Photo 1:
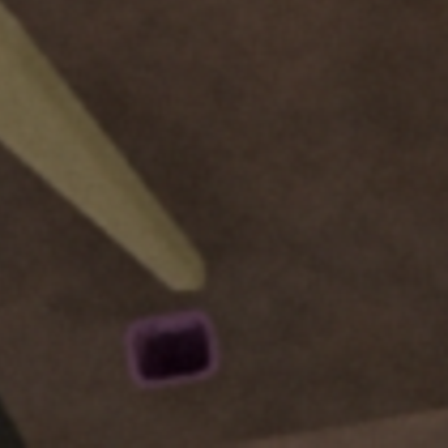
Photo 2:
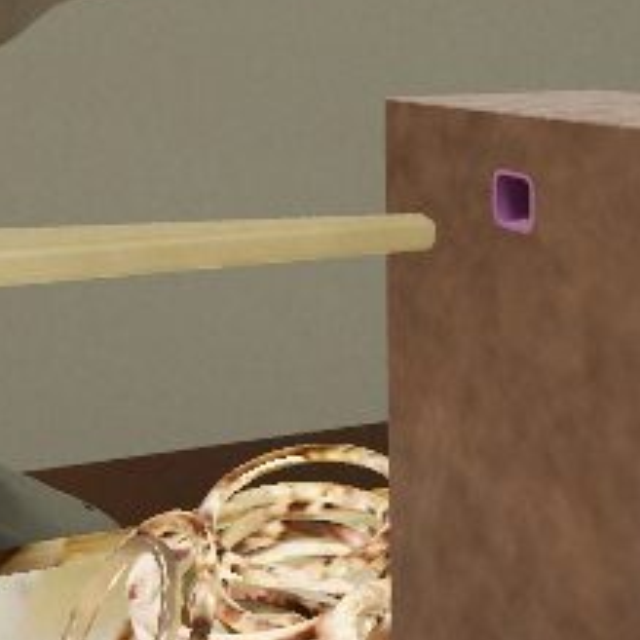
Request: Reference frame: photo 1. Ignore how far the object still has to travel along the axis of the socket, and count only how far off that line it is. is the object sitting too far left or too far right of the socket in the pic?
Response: too far right
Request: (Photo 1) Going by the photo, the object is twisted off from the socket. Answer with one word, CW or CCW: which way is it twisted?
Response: CW
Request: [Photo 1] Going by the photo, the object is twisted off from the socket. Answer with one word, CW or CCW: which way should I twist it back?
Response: CCW
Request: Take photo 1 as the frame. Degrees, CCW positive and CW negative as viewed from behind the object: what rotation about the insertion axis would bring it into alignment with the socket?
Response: 7°
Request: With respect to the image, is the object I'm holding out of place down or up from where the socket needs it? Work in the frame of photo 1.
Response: up
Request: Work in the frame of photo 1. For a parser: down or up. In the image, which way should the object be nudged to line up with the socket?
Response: down
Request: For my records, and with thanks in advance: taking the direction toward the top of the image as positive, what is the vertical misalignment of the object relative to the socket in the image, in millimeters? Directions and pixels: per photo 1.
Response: +2.5 mm
